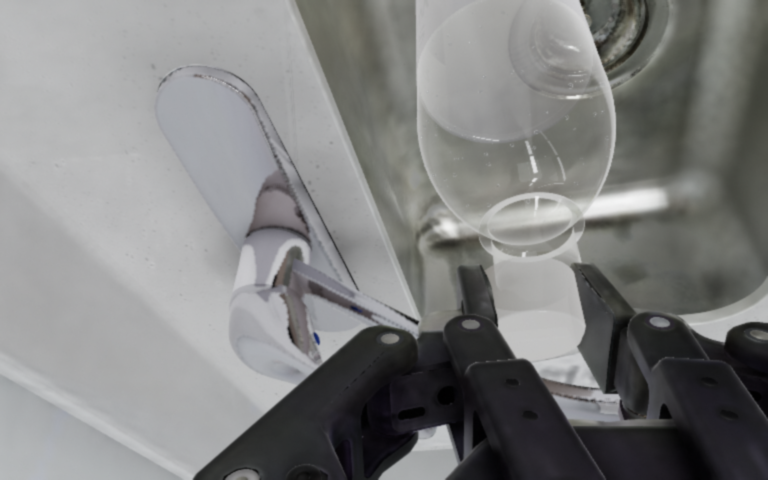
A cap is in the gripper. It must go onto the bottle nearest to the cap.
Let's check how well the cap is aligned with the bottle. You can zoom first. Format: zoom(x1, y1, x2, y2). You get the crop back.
zoom(410, 160, 620, 370)
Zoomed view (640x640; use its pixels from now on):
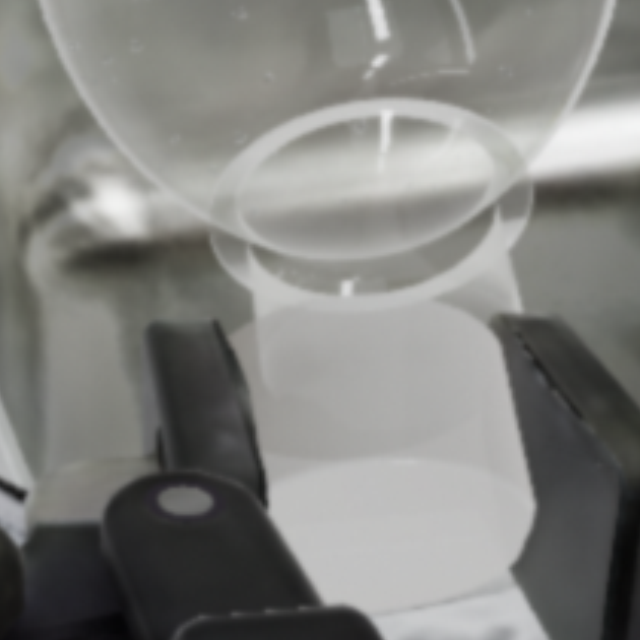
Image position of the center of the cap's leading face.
(348, 382)
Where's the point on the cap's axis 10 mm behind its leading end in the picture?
(361, 471)
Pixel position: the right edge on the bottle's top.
(535, 195)
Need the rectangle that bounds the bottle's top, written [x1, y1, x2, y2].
[209, 113, 533, 315]
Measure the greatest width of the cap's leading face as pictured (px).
310
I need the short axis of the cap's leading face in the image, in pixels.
163
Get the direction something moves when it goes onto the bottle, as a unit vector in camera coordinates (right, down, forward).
[0.03, -0.78, 0.63]
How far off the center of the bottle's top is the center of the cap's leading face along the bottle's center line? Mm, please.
19.8 mm
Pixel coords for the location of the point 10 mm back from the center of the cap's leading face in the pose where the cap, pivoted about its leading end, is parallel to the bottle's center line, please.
(361, 470)
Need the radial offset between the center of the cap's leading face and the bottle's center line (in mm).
4.7
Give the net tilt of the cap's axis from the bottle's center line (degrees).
1
